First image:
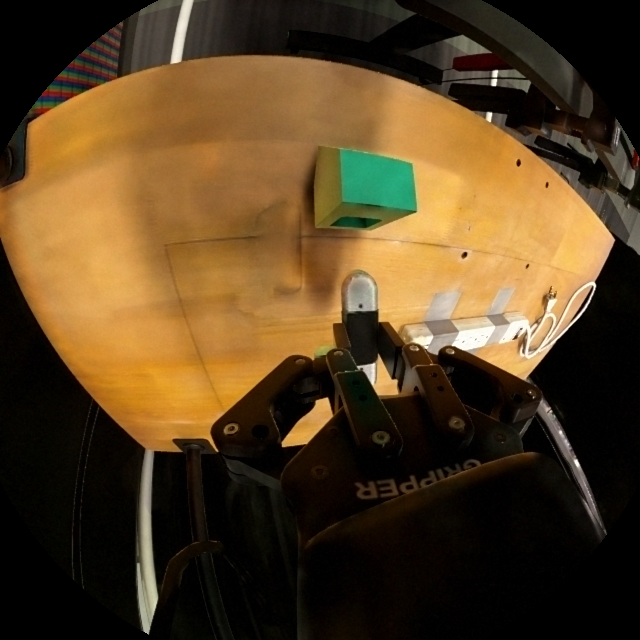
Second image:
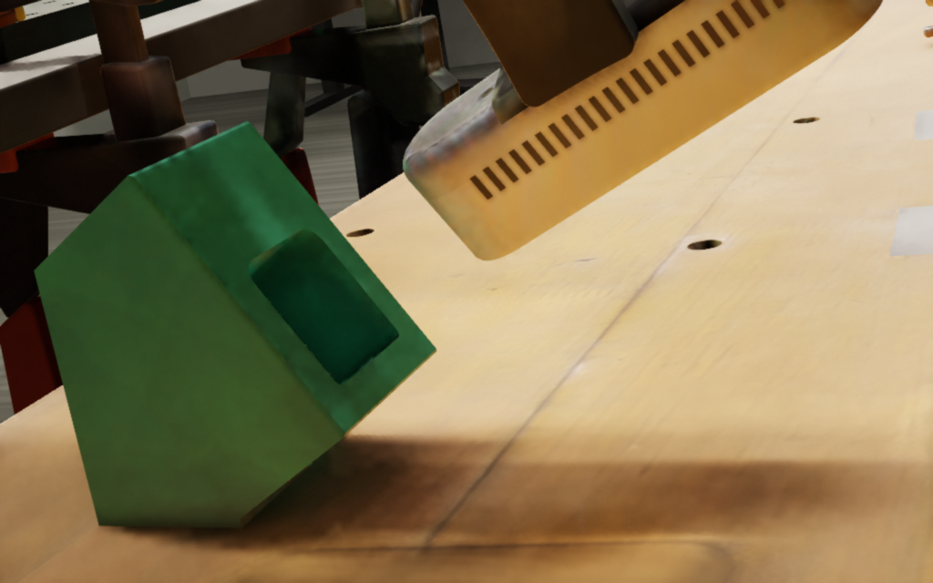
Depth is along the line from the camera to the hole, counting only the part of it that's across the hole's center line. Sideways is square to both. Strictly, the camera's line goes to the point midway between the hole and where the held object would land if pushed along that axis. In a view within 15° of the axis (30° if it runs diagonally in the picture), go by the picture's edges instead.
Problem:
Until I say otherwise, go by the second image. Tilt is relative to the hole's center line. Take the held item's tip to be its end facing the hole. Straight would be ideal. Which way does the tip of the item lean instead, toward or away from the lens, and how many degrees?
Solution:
Toward the lens, 4°
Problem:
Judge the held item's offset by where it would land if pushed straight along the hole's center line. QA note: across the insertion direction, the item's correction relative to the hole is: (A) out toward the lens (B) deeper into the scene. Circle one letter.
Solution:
A
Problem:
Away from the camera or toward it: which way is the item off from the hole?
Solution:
away
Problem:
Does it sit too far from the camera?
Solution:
Yes.
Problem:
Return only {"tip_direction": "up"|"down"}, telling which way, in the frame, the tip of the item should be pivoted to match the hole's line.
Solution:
{"tip_direction": "down"}
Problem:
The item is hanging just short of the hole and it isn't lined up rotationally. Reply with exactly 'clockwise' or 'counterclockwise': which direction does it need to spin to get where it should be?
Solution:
clockwise
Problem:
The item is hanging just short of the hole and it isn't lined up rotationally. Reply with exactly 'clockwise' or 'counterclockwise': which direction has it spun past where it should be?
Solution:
counterclockwise
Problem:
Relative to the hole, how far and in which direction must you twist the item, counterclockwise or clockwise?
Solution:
Twist it 18° clockwise.
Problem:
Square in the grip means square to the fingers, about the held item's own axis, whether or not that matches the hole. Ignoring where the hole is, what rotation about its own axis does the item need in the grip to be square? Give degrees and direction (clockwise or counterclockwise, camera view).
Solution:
6° clockwise
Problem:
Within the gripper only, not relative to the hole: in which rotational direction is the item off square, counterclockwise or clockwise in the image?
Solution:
Counterclockwise
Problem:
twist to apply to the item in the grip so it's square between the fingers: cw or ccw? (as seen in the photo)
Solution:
cw
